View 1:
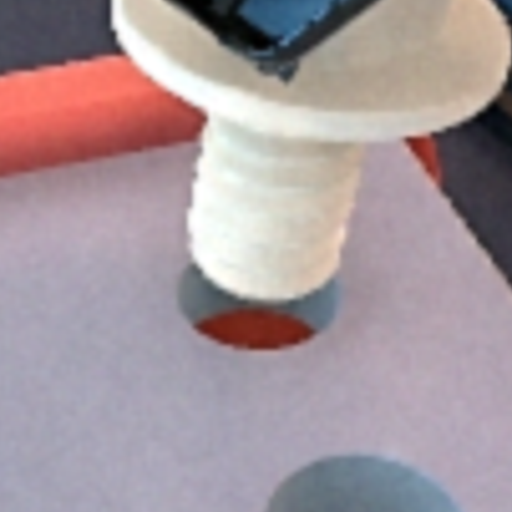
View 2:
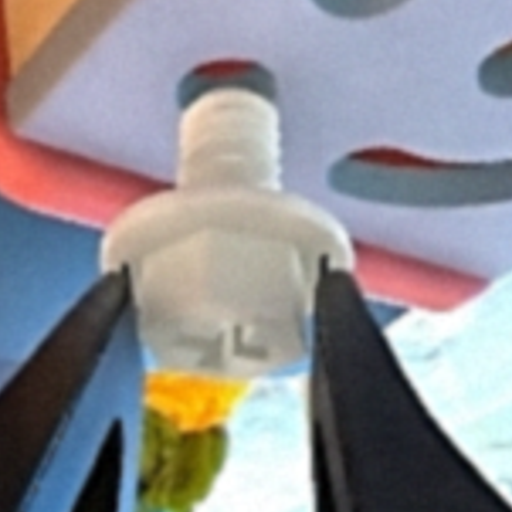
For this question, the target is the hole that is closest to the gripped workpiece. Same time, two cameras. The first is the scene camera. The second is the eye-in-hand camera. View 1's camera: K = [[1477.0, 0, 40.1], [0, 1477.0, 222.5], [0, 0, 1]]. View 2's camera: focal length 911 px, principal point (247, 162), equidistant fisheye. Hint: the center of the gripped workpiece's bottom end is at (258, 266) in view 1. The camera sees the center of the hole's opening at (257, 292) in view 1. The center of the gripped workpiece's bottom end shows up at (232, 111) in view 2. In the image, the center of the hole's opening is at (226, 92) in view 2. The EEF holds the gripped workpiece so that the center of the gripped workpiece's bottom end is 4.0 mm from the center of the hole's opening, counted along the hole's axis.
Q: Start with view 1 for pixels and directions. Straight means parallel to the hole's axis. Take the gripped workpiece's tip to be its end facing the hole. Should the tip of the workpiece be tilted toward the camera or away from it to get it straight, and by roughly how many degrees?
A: Away from the camera, 3°

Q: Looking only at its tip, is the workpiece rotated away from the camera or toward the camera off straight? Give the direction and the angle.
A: Toward the camera, 3°

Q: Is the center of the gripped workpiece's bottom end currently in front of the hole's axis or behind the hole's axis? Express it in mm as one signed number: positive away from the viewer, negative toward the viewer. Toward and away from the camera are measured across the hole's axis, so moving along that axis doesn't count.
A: -0.7
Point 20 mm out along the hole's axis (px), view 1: (261, 122)
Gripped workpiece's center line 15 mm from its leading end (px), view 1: (286, 133)
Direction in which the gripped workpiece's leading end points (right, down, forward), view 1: [-0.07, 0.79, 0.60]
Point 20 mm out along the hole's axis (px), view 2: (240, 207)
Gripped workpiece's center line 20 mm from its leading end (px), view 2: (230, 224)
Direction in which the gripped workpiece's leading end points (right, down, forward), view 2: [0.01, -0.79, 0.61]
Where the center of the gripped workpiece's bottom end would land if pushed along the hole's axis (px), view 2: (230, 90)
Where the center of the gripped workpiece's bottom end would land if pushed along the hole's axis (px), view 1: (257, 297)

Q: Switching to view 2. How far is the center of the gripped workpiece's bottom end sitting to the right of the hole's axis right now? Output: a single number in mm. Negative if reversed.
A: 0.6

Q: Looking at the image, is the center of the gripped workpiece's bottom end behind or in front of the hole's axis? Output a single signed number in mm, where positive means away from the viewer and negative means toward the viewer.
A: -0.4
